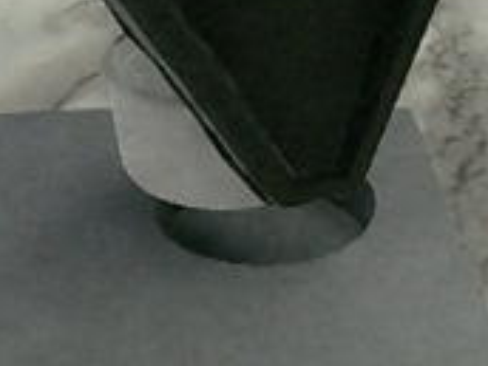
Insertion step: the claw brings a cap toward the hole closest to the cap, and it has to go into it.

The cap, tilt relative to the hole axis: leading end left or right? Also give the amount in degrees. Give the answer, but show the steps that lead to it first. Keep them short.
Leading end at (235, 146)
10 mm back along its center line: (230, 79)
If it were straight, that would be at (234, 77)
The difference has a component of 4.5 px left
At about 7.98 px/mm, that's 4.5 / 7.98 = 0.6 mm
Its rear end leans asin(0.6 / 10) = 3° that way, so its leading end points right
Final answer: right, 3°
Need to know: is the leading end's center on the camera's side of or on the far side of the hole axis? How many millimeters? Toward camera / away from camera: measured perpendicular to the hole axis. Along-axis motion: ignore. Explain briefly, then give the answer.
Leading end at (235, 146), hole at (263, 195)
Gap along the axis ≈ 8.9 mm
Pushed straight in, it lands at (235, 202)
Its miss has a component of 7.4 px towards the camera
Scale that way ≈ 3.94 px/mm
Offset = 7.4 / 3.94 = 1.9 mm
Final answer: camera's side, 1.9 mm
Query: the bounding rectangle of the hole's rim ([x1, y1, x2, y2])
[150, 140, 376, 265]
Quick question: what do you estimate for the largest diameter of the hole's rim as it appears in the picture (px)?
226 px
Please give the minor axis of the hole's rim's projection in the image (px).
125 px
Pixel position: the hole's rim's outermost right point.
(375, 195)
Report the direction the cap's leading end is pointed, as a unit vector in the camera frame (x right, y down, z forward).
[-0.03, 0.74, 0.67]
